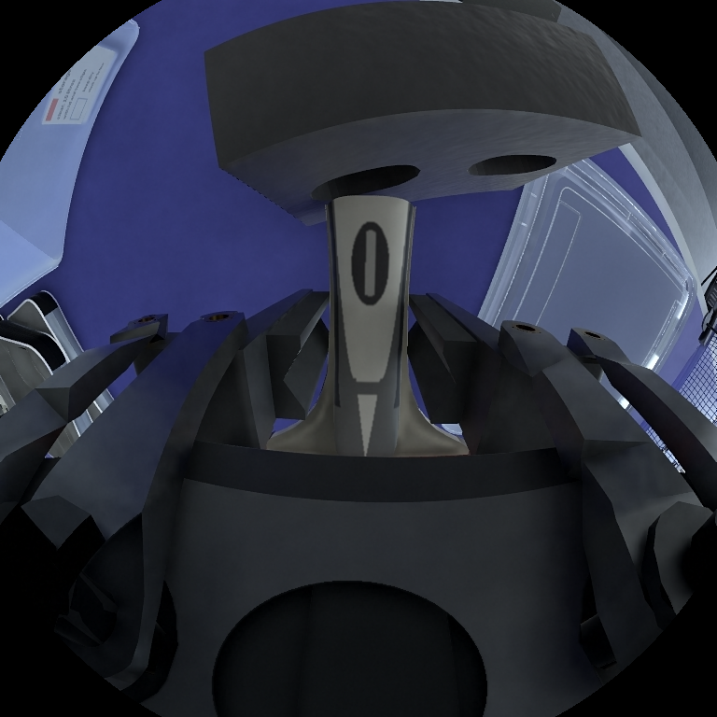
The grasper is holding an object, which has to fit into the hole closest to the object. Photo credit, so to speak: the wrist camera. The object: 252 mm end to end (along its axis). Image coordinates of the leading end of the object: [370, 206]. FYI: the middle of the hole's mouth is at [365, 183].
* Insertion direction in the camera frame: [-0.25, -0.92, -0.30]
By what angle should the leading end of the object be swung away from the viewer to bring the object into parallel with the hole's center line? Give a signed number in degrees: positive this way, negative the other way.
-11.1
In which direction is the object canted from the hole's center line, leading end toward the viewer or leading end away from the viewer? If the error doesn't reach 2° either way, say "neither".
Away
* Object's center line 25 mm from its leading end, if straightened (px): [386, 266]
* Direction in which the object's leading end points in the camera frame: [0.02, -0.99, -0.15]
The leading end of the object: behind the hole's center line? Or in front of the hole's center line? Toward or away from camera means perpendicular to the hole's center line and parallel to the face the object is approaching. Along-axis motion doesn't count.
Behind
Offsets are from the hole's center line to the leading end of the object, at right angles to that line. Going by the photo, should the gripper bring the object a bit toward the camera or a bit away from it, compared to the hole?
A bit toward the camera, 13.3 mm.
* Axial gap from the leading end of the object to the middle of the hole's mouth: 6.1 mm
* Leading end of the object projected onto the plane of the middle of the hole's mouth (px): [366, 192]
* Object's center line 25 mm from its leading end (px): [369, 266]
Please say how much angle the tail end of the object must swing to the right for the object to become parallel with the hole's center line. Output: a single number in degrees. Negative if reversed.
14.1
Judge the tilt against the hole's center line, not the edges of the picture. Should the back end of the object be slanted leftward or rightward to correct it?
It should be slanted rightward.
